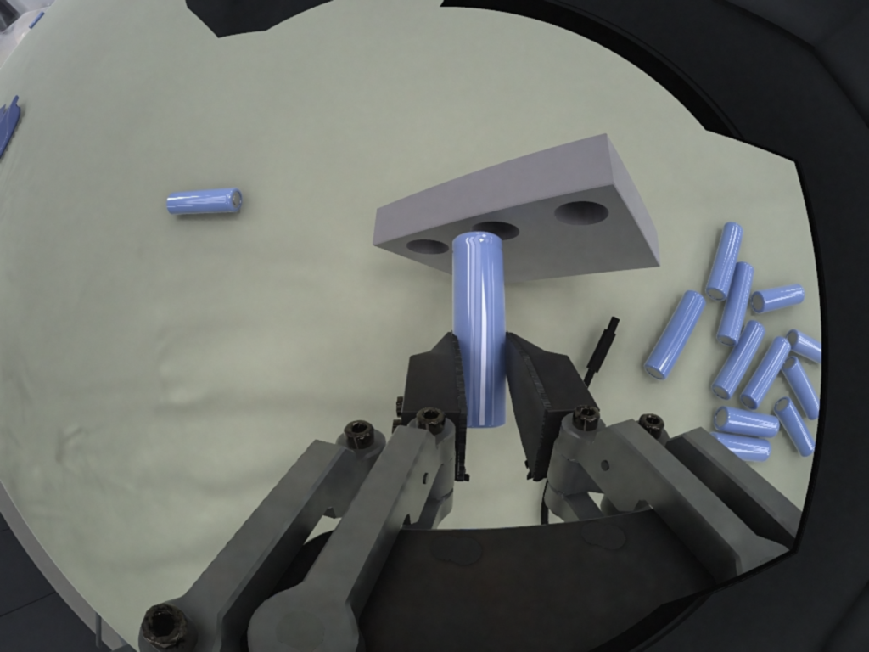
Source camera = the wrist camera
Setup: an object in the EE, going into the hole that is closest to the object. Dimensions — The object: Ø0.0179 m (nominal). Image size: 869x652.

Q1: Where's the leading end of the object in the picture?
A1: (477, 240)
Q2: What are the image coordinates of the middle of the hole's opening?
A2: (494, 231)
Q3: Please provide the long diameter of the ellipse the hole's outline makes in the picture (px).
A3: 50 px
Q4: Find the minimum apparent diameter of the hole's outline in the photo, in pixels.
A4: 19 px
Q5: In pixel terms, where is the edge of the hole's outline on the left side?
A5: (470, 230)
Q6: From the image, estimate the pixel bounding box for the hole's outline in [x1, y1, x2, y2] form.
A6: [470, 221, 519, 240]
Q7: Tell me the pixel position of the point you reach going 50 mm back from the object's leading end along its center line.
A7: (479, 381)
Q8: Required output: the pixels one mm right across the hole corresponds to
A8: 2.5
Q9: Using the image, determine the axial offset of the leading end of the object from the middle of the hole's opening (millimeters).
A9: 8 mm
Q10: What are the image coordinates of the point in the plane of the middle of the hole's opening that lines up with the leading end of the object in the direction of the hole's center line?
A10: (477, 220)
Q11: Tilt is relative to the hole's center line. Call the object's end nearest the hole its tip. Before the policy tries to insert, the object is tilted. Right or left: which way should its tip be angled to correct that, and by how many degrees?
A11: Right, 4 degrees
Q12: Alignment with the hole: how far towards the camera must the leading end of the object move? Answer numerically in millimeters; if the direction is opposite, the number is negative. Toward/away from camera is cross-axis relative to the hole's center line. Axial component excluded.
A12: -10
